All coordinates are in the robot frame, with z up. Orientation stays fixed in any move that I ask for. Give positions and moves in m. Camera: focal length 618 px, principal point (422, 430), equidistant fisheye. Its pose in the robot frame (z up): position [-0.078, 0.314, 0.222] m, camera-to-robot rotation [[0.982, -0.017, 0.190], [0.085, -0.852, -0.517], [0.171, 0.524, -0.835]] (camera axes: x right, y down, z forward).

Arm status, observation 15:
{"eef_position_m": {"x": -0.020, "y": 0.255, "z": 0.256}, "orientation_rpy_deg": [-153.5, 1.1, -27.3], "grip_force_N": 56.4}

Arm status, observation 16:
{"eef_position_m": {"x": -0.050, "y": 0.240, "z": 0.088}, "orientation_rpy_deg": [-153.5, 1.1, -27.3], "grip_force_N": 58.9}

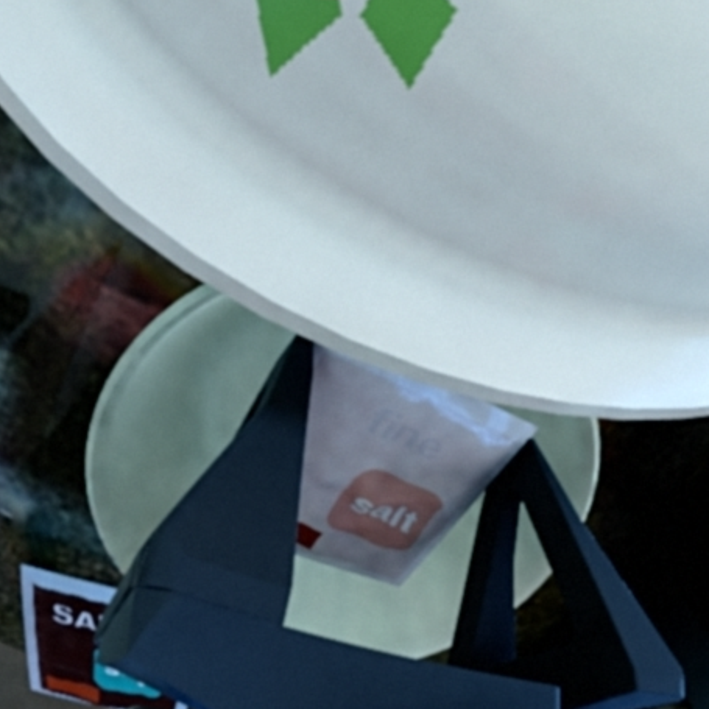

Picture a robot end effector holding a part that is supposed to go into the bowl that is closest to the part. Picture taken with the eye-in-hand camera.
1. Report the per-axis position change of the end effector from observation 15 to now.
{"x": -0.030, "y": -0.015, "z": -0.168}
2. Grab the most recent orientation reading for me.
[-153.5, 1.1, -27.3]
